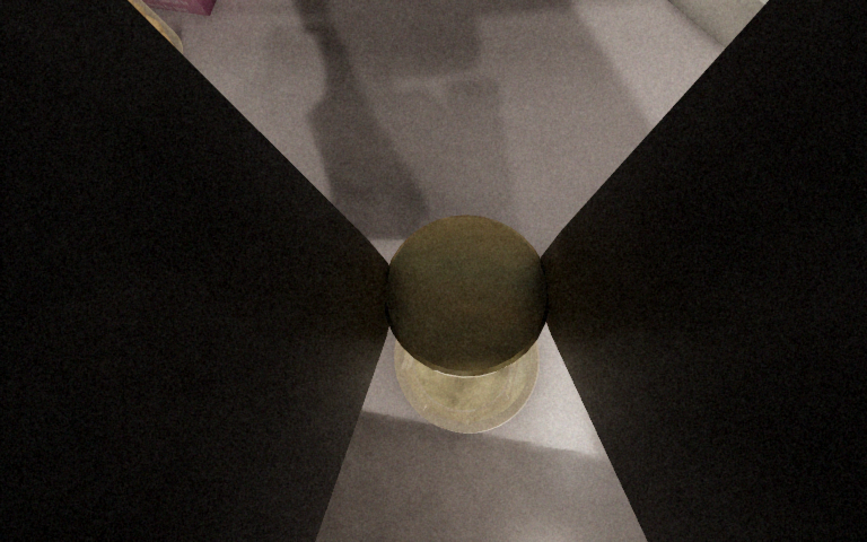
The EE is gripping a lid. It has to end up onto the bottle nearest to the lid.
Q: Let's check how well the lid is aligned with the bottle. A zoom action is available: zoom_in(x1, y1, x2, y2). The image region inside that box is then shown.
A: zoom_in(290, 150, 680, 540)
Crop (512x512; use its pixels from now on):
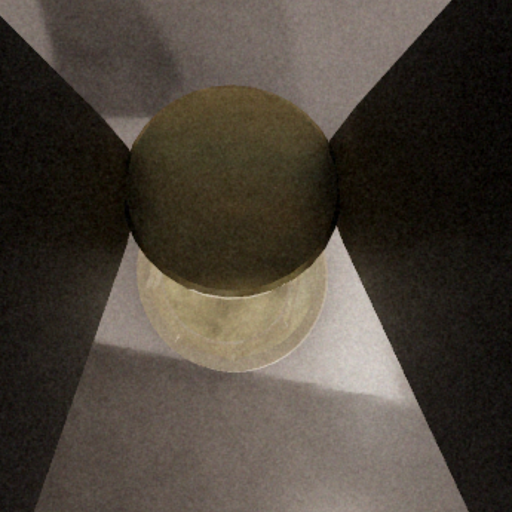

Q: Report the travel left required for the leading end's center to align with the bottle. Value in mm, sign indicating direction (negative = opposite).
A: 2.0

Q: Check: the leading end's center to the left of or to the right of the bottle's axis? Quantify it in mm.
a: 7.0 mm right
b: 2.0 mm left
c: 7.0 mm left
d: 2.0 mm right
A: d

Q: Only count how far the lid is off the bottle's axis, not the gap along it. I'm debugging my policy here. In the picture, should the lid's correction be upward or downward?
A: Downward

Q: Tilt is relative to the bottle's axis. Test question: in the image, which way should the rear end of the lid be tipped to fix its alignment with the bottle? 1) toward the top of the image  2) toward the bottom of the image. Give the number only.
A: 2
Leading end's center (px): (229, 196)
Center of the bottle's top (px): (223, 278)
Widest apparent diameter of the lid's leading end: 199 px
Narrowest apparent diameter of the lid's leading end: 192 px
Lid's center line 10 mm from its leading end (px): (229, 181)
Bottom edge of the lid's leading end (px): (231, 299)
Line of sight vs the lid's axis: 14°
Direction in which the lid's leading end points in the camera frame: [0.08, 0.32, 0.94]
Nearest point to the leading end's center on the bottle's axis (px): (219, 282)
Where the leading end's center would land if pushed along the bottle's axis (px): (232, 200)
